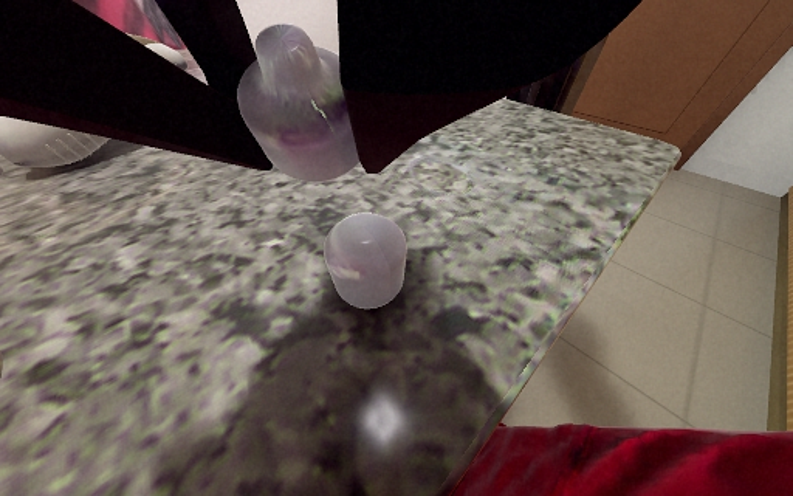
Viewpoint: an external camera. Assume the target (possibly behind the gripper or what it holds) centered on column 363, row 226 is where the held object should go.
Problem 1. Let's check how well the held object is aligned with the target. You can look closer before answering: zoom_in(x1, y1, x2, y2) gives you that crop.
zoom_in(130, 20, 540, 430)
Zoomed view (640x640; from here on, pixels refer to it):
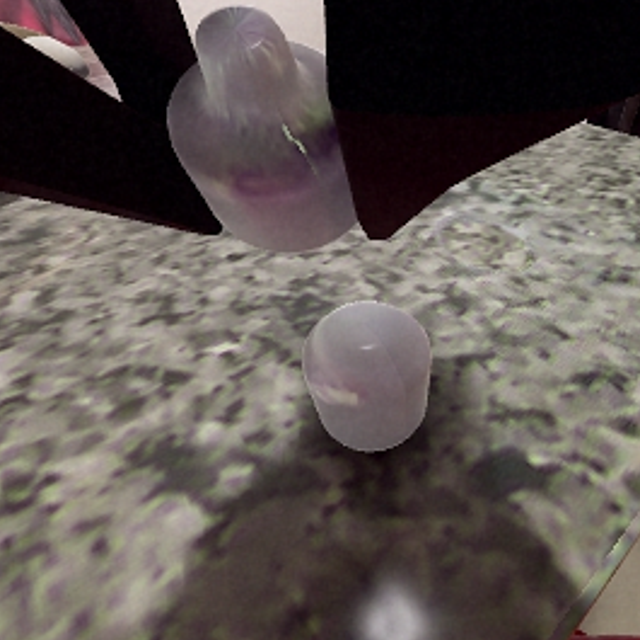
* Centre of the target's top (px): (363, 323)
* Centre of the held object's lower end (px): (293, 187)
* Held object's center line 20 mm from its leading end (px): (239, 40)
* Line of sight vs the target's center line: 49 degrees
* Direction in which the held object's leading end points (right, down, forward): [-0.04, 0.28, 0.96]
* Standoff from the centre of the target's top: 31.1 mm
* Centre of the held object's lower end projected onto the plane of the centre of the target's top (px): (328, 341)
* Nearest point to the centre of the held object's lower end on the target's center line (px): (344, 172)
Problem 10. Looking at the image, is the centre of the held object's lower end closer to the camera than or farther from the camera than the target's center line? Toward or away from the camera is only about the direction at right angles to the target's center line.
Closer
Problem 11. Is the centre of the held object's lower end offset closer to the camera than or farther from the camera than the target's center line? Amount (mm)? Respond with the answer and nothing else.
Closer, 3.7 mm
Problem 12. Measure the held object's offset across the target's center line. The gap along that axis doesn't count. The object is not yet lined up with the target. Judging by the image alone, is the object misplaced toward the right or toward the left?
Toward the left
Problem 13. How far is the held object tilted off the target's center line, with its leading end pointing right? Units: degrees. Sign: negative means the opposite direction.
4
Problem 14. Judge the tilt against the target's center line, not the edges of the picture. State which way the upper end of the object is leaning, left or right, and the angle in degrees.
Left, 4 degrees
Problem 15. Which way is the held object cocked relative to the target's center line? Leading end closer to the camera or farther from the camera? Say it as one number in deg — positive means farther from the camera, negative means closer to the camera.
27
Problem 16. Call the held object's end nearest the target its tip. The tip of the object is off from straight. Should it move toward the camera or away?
toward
